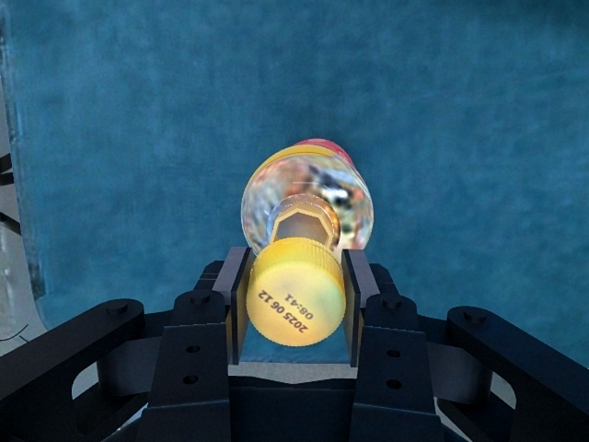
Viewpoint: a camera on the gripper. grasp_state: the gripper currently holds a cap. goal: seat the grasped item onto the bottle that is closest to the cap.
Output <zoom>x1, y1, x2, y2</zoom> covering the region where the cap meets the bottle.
<zoom>210, 160, 380, 330</zoom>
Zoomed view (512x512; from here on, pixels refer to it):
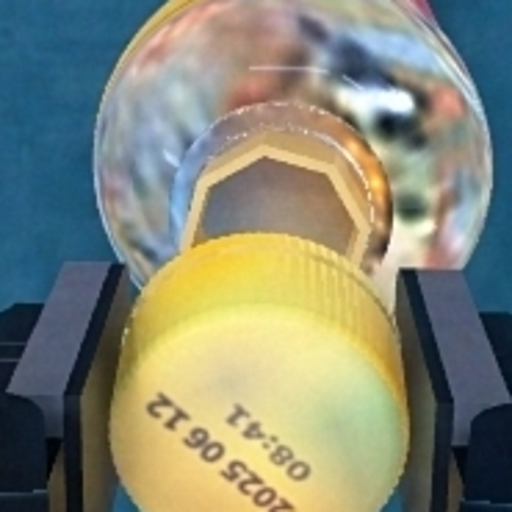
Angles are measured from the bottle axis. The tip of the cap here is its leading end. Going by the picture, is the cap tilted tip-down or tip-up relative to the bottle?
tip-up
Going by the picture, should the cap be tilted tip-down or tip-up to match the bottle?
tip-down
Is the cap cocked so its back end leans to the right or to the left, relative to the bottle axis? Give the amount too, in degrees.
right, 3°
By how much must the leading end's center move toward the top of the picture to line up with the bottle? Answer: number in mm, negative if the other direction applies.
4.9
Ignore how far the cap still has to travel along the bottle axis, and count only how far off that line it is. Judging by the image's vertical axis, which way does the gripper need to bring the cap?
Up
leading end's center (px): [261, 359]
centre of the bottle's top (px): [274, 239]
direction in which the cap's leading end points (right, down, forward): [0.02, -0.40, 0.92]
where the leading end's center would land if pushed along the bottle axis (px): [278, 275]
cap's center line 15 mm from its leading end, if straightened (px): [250, 408]
